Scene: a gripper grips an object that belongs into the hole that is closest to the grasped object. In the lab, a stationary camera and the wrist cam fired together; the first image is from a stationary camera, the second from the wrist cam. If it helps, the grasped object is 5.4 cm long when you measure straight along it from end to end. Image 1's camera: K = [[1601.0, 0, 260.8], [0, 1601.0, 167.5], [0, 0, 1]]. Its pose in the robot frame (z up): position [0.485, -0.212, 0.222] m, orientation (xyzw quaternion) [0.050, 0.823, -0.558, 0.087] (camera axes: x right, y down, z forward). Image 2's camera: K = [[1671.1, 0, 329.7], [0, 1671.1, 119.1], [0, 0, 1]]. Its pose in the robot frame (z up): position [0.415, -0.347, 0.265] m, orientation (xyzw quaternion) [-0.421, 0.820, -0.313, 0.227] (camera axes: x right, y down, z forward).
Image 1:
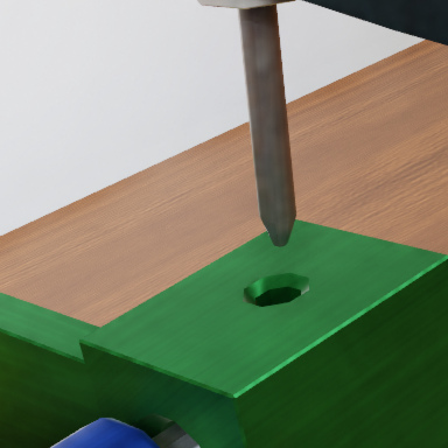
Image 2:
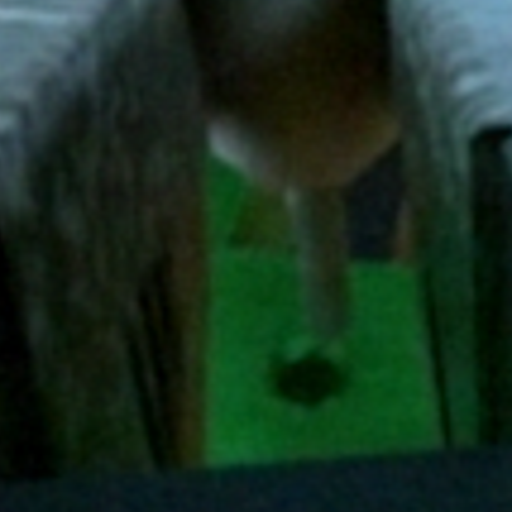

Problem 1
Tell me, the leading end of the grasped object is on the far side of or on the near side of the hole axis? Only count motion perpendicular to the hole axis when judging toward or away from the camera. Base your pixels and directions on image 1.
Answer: Far side
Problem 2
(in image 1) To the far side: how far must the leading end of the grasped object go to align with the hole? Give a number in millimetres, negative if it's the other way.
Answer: -2.4
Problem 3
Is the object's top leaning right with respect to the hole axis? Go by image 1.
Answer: Yes
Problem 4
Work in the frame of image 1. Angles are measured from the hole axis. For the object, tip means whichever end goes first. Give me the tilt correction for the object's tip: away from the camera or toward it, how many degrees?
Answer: Toward the camera, 2°
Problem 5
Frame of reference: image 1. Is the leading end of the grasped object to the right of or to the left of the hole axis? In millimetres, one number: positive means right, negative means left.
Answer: 1.7
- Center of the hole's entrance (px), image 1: [276, 289]
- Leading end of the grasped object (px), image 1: [280, 245]
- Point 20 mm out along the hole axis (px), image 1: [242, 136]
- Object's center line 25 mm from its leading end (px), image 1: [261, 48]
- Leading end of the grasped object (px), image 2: [333, 339]
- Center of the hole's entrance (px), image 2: [308, 373]
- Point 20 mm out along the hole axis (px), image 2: [279, 231]
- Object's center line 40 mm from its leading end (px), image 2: [295, 47]
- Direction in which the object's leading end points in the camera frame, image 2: [0.07, 0.63, 0.77]
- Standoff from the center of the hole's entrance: 4.5 mm
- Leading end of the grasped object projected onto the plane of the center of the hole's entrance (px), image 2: [339, 369]
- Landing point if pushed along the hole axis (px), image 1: [288, 278]
